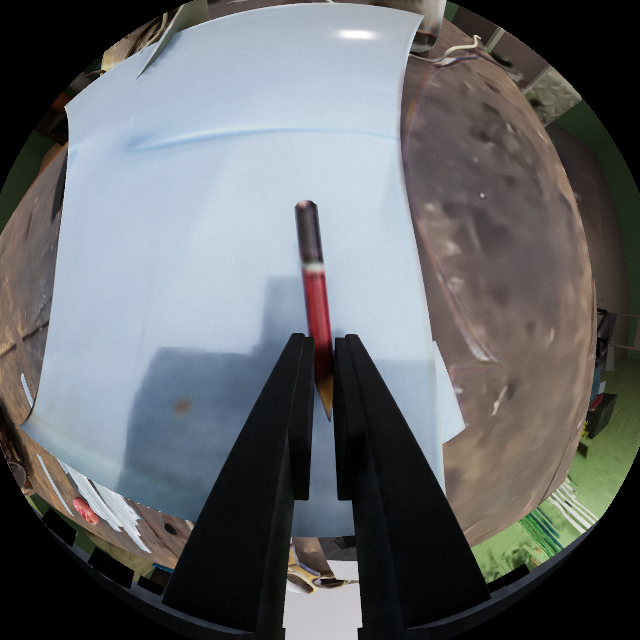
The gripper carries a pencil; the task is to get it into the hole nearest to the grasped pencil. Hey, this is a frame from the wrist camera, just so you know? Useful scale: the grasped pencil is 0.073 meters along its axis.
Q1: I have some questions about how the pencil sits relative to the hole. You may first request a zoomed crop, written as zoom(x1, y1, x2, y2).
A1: zoom(160, 330, 460, 630)
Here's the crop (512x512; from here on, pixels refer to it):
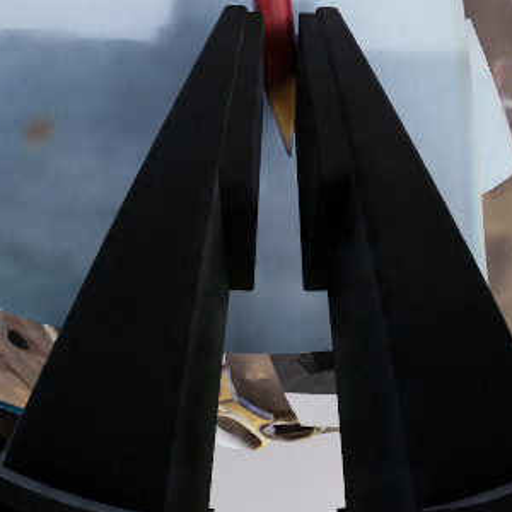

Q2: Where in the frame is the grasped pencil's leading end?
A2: [289, 156]

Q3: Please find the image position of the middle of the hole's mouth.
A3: [321, 357]

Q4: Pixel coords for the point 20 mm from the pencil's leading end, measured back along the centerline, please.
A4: [279, 63]

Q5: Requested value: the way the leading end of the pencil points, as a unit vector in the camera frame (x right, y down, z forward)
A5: [0.11, 0.99, 0.10]

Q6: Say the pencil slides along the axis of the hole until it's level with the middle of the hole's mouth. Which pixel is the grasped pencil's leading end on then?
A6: [341, 360]

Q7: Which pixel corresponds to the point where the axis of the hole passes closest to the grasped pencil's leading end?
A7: [261, 156]

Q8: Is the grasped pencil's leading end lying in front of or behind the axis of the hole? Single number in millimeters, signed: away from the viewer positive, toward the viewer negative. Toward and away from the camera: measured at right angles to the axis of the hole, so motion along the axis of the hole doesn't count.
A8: -3

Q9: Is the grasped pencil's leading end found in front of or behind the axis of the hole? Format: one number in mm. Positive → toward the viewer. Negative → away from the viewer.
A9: 3

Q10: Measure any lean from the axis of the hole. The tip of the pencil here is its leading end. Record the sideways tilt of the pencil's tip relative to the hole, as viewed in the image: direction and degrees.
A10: Left, 6°

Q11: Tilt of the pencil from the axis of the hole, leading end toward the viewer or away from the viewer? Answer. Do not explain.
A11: Away

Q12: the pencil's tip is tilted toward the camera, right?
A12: no
